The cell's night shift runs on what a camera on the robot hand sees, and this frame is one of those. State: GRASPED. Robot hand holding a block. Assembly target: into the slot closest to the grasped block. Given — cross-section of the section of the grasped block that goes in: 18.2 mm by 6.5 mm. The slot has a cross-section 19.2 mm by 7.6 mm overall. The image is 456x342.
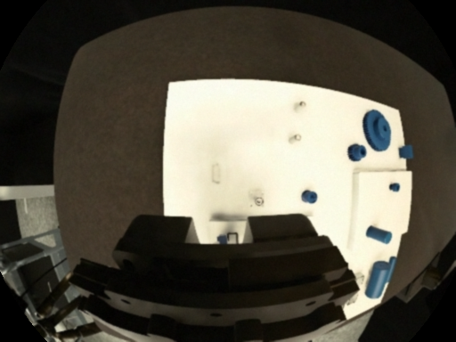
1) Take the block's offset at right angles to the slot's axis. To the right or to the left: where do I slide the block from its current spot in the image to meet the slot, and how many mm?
To the right, 9.3 mm
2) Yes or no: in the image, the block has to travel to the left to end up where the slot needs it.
No
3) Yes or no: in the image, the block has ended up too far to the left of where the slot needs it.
Yes
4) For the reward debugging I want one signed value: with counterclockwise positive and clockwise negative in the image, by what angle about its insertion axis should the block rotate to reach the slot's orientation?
-9.4°
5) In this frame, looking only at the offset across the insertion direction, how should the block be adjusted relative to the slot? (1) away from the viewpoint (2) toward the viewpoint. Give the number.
1
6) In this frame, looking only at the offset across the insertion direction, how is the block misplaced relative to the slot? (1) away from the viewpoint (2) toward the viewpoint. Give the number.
2
